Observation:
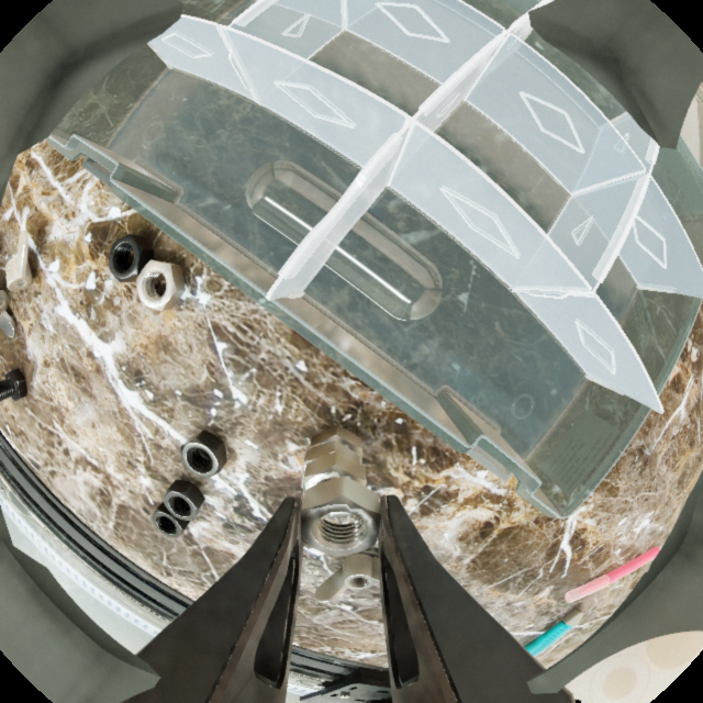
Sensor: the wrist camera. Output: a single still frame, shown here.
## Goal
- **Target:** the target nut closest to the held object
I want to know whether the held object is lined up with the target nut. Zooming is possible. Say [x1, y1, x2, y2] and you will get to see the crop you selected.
[270, 390, 410, 530]
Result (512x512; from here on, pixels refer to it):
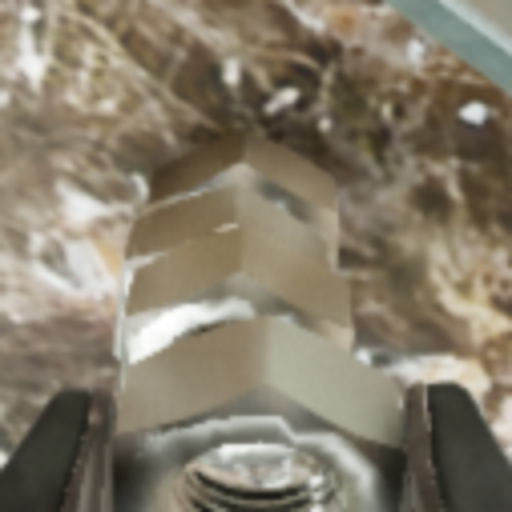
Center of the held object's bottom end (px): [257, 424]
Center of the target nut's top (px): [233, 385]
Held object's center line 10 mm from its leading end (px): [255, 496]
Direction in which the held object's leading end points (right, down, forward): [-0.02, -0.20, 0.98]
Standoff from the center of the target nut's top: 13.8 mm
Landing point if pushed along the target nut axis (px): [259, 341]
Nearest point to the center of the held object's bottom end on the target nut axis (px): [228, 470]
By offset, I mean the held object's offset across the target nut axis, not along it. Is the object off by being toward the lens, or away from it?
Toward the lens, 5.9 mm.
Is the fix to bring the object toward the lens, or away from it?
Away from the lens, 5.9 mm.
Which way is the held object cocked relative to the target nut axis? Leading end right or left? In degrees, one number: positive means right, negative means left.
0
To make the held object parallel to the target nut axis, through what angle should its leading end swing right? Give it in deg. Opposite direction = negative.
0
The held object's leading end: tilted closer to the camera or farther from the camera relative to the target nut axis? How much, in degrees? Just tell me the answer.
Closer, 1°
